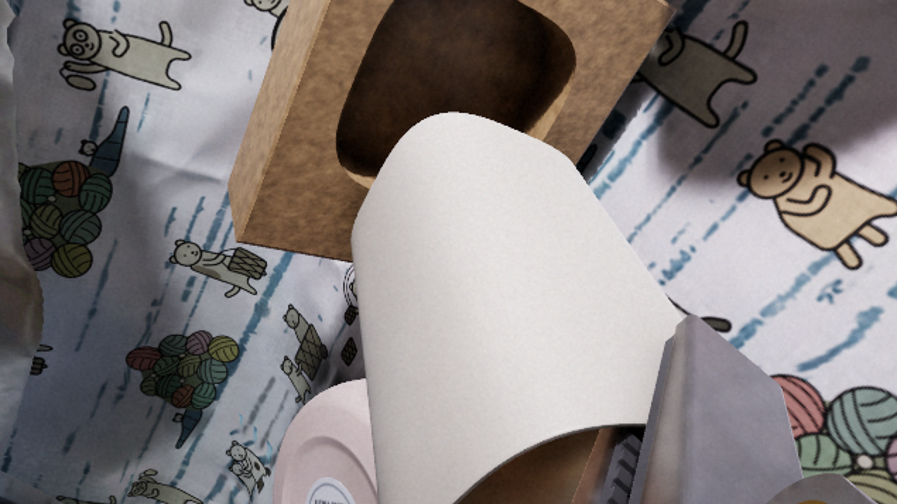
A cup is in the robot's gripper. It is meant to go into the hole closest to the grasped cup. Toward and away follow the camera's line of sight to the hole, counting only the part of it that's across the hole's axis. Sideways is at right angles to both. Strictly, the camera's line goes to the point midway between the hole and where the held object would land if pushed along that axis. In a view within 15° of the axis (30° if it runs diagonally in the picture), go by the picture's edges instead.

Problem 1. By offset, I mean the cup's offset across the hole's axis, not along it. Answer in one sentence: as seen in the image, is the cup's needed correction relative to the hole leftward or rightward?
Its needed correction is rightward.
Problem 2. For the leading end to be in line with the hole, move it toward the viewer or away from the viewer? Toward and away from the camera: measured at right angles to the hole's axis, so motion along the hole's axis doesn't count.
toward
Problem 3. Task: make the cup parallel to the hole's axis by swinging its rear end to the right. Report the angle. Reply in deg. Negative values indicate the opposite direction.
8
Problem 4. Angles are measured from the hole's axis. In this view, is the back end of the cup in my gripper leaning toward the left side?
Yes
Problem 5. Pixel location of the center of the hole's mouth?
(460, 109)
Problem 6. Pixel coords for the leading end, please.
(463, 210)
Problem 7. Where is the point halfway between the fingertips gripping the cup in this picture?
(697, 387)
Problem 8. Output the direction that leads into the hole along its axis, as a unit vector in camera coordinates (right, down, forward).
[-0.35, -0.61, 0.72]
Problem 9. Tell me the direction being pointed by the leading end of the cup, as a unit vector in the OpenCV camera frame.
[-0.21, -0.66, 0.72]
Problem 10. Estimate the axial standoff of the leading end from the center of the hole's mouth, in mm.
8 mm
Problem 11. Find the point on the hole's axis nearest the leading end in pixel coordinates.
(469, 120)
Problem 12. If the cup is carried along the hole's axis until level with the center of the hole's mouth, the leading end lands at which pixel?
(454, 197)
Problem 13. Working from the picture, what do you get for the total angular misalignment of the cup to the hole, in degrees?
9°
